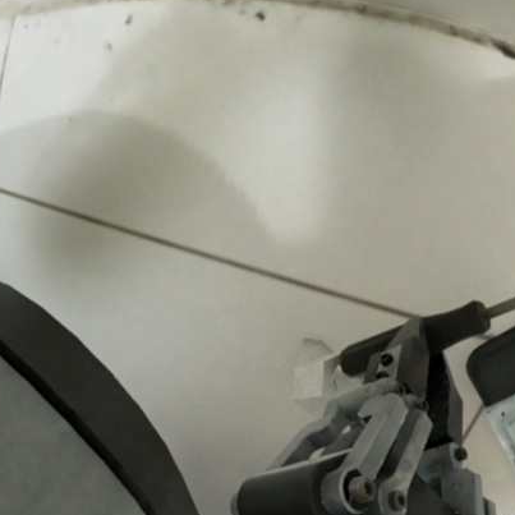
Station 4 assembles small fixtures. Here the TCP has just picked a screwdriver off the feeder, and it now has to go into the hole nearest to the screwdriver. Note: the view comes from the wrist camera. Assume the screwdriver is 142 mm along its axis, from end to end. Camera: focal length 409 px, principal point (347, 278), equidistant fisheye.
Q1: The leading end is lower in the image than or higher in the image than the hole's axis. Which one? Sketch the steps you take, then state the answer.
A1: Leading end at (347, 364), hole at (346, 382)
Gap along the axis ≈ 2.4 mm
Pushed straight in, it lands at (345, 364)
Its miss has a component of 17.9 px toward the top of the picture
Scale that way ≈ 1.86 px/mm
Offset = 17.9 / 1.86 = 9.6 mm
Answer: Higher
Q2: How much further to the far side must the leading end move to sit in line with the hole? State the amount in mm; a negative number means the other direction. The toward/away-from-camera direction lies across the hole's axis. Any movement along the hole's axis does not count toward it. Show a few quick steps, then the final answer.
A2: Leading end at (347, 364), hole at (346, 382)
Gap along the axis ≈ 2.4 mm
Pushed straight in, it lands at (345, 364)
Its miss has a component of 2.3 px to the far side
Scale that way ≈ 1.44 px/mm
Offset = 2.3 / 1.44 = 1.6 mm
Answer: -1.6
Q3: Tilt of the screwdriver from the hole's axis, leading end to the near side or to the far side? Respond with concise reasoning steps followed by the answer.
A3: If it were straight, the screwdriver would be seen about 41° from end-on
It's seen about 50° from end-on
Its back end leans 50 - 41 = 9° to the far side, so its leading end points to the near side
Answer: Near side
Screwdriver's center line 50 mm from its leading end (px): (426, 336)
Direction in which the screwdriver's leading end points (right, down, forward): [-0.73, 0.37, 0.58]
